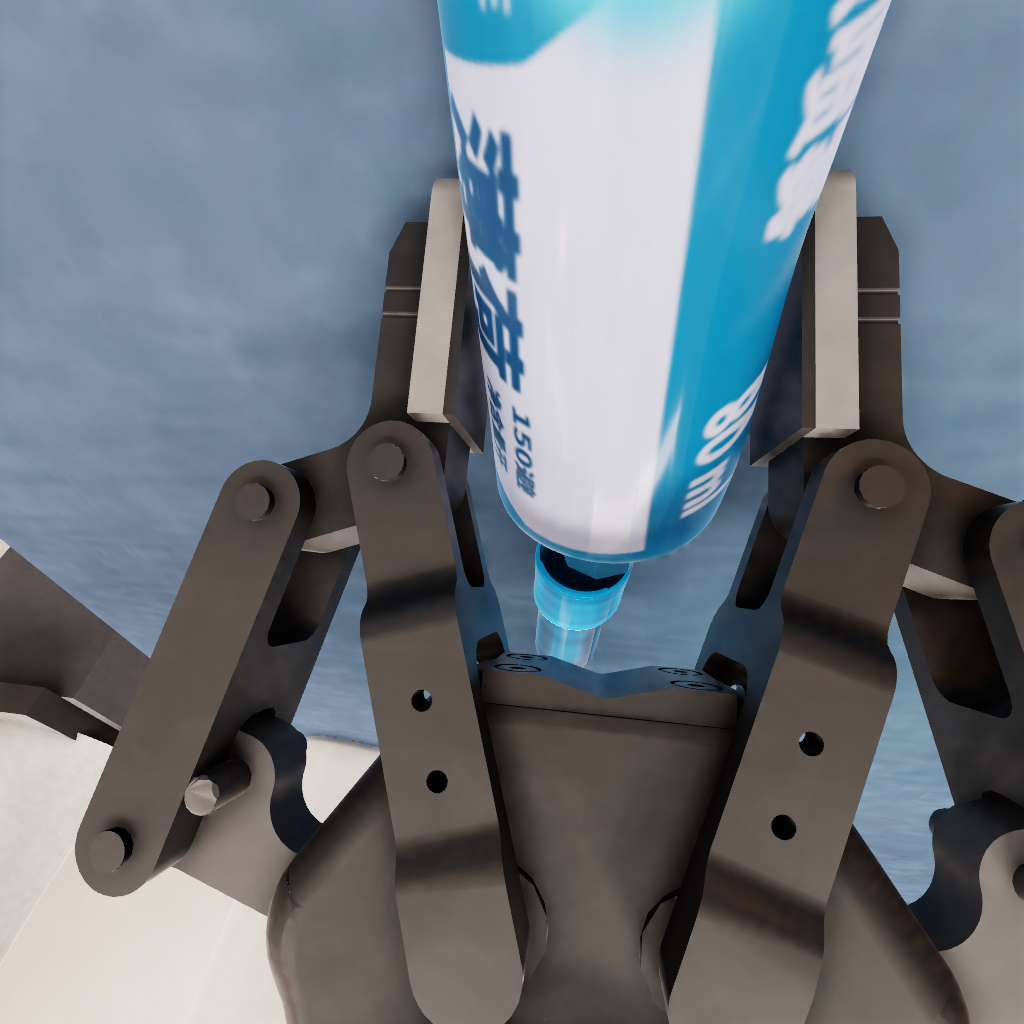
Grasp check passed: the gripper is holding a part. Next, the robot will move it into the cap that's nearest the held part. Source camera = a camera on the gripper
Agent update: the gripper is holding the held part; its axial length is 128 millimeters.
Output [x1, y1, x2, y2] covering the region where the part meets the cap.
[430, 290, 820, 680]
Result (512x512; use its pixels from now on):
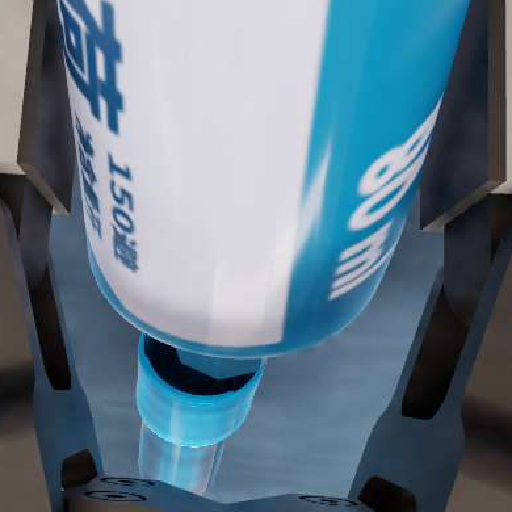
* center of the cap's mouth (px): [202, 346]
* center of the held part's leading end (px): [222, 335]
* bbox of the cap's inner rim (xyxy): [145, 302, 259, 394]
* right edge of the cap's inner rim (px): [259, 359]
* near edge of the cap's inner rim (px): [191, 393]
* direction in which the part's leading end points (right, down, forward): [0.06, 0.64, 0.76]
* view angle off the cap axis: 36°
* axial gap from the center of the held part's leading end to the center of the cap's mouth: 1 mm
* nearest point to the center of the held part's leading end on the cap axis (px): [203, 341]
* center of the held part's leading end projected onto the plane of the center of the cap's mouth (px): [221, 340]
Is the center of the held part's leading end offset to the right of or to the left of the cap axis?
right
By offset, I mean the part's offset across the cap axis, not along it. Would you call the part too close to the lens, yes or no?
No
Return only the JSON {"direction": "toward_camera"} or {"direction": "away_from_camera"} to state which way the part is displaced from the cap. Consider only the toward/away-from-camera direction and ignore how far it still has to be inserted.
{"direction": "away_from_camera"}
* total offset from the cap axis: 4 mm
